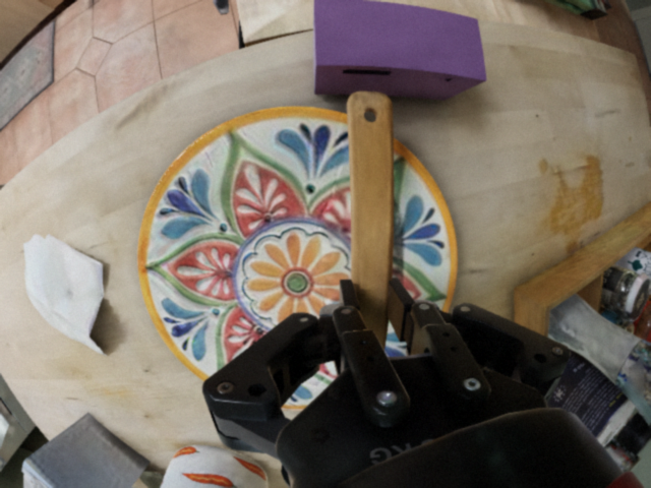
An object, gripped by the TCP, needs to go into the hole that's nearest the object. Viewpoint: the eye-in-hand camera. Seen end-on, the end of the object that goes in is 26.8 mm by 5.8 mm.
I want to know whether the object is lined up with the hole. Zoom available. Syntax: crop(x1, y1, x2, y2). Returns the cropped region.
crop(260, 0, 490, 230)
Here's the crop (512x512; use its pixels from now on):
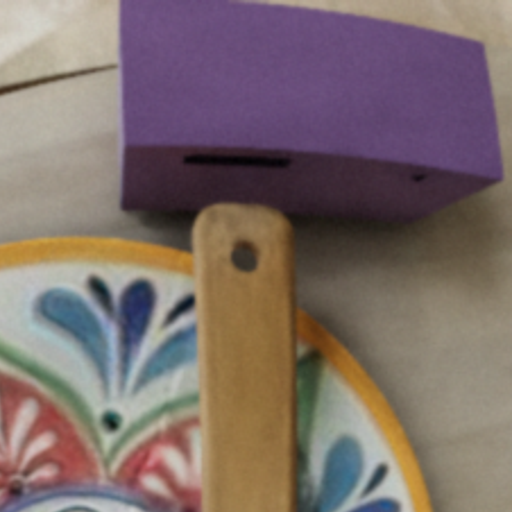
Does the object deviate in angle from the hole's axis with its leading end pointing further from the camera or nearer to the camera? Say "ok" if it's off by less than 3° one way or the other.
further
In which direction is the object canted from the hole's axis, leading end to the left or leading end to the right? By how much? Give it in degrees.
right, 1°
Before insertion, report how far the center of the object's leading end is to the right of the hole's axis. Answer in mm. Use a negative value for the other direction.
0.4
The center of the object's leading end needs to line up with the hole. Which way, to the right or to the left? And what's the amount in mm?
left, 0.4 mm
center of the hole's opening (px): (237, 160)
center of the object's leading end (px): (241, 208)
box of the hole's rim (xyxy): [182, 154, 293, 168]
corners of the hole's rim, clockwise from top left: (185, 154), (293, 159), (286, 168), (182, 164)
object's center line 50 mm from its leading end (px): (246, 389)
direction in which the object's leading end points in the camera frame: [0.00, -0.99, -0.10]
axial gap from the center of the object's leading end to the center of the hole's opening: 13.0 mm
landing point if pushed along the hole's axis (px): (239, 163)
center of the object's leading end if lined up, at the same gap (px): (240, 205)
